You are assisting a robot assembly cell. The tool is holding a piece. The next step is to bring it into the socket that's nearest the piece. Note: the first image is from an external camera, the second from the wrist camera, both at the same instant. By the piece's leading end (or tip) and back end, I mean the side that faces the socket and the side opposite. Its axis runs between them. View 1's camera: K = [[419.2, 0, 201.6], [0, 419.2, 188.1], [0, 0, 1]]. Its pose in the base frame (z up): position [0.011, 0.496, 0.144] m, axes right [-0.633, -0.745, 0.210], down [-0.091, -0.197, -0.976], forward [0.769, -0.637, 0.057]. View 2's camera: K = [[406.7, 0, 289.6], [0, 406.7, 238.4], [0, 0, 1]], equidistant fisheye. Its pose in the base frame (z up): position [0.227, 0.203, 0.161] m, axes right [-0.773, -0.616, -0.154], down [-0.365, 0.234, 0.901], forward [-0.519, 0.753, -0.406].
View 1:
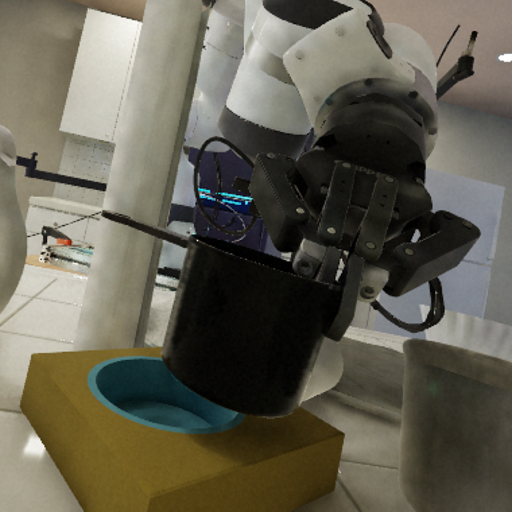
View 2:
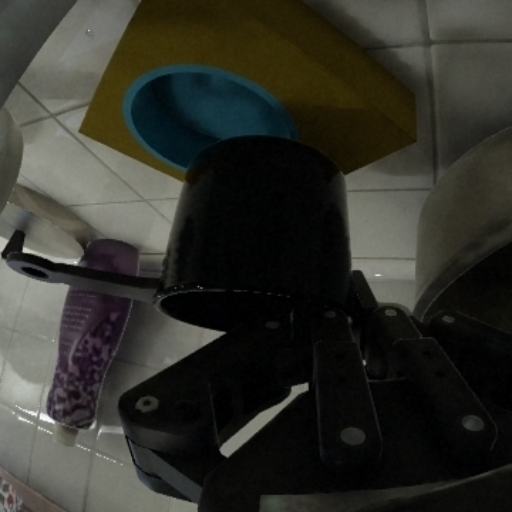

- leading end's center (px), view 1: (227, 378)
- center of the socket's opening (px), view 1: (168, 388)
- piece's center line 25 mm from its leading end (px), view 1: (242, 329)
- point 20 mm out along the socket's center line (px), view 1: (176, 350)
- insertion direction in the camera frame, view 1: [-0.21, 0.98, -0.06]
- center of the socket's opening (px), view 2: (208, 132)
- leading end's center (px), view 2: (266, 181)
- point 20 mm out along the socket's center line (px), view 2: (196, 168)
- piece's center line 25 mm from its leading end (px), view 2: (261, 232)
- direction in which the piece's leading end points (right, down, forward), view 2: [0.06, -0.91, 0.41]
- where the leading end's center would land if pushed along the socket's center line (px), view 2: (273, 151)
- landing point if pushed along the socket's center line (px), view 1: (220, 413)
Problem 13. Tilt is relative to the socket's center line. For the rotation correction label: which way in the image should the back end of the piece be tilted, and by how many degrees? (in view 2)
Left, 5.3°
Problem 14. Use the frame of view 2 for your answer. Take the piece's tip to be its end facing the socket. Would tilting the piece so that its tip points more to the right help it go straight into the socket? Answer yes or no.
yes
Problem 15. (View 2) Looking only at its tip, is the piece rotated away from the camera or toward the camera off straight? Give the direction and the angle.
Away from the camera, 1.5°
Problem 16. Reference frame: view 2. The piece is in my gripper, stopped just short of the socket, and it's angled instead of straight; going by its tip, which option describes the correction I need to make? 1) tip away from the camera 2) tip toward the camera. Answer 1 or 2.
2
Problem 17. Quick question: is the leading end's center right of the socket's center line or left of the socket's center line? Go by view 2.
right
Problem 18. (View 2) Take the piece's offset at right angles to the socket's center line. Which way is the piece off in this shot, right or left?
It's off to the right.
